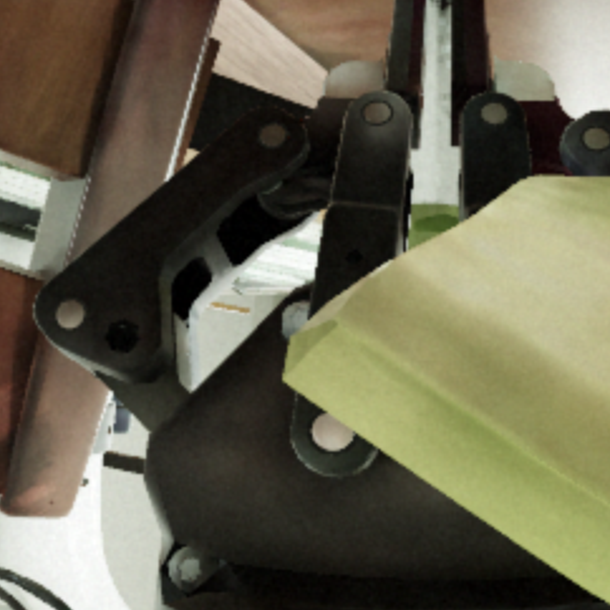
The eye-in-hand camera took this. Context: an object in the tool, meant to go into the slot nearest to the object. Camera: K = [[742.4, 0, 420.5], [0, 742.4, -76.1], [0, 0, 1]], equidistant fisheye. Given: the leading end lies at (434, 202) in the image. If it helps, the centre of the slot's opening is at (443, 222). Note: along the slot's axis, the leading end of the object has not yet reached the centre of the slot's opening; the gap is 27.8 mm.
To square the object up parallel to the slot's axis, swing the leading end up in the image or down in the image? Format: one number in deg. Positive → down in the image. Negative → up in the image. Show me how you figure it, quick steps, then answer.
Leading end at (434, 202)
50 mm back along its center line: (435, 123)
If it were straight, that would be at (438, 164)
The difference has a component of 43.1 px up in the image
At about 3.49 px/mm, that's 43.1 / 3.49 = 12.3 mm
Its tail end leans asin(12.3 / 50) = 14° that way, so its leading end points down in the image
So: -14
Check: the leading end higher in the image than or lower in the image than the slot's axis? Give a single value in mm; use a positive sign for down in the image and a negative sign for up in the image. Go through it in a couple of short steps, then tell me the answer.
Leading end at (434, 202), slot at (443, 222)
Gap along the axis ≈ 27.8 mm
Pushed straight in, it lands at (433, 217)
Its miss has a component of 5.4 px up in the image
Scale that way ≈ 2.63 px/mm
Offset = 5.4 / 2.63 = 2.1 mm
So: -2.1
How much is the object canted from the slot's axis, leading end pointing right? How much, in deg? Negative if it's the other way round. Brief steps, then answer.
Leading end at (434, 202)
50 mm back along its center line: (435, 123)
If it were straight, that would be at (438, 164)
The difference has a component of 2.6 px left
At about 3.68 px/mm, that's 2.6 / 3.68 = 0.7 mm
Its tail end leans asin(0.7 / 50) = 1° that way, so its leading end points right
So: +1
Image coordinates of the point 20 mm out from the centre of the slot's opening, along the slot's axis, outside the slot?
(445, 212)
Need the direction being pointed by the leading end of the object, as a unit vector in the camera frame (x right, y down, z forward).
[0.01, 0.74, 0.68]
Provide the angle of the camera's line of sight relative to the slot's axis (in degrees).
10 degrees
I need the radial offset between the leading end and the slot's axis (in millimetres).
4.3 mm
